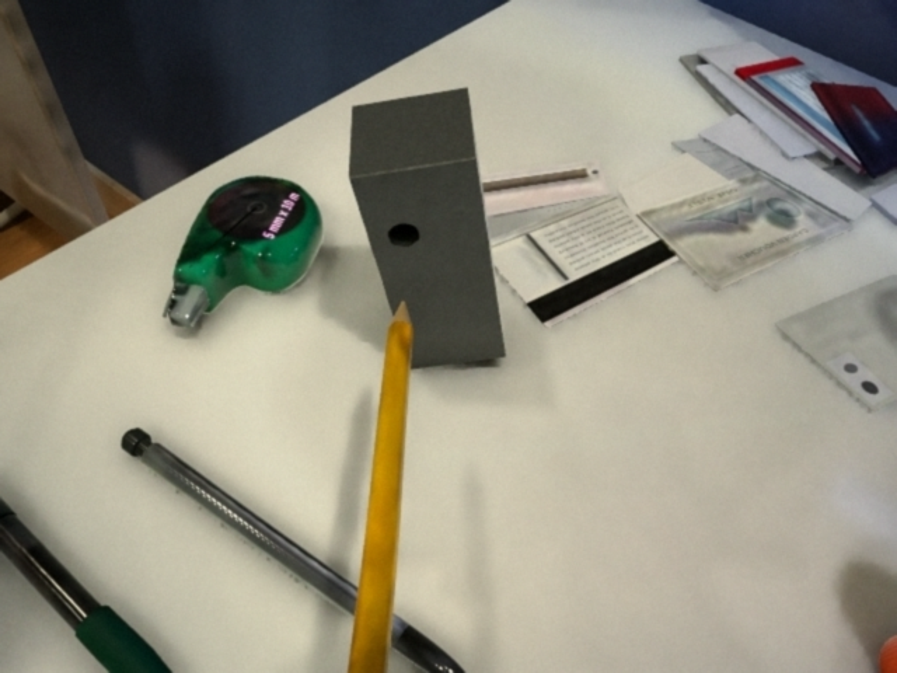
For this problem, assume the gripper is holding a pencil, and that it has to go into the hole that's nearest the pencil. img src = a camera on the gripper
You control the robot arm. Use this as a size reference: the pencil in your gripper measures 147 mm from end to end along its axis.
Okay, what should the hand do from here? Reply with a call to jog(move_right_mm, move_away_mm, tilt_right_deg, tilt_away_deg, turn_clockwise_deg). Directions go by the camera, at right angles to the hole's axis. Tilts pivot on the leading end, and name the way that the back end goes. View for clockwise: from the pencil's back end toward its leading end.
jog(0.5, -1.8, 4, 12, 0)
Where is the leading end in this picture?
(403, 301)
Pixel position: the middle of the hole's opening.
(403, 235)
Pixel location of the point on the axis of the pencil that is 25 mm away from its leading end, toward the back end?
(398, 354)
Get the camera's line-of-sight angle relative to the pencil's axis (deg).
36°
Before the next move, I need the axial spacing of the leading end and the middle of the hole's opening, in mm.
27.1 mm
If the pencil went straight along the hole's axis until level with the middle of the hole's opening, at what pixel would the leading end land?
(402, 239)
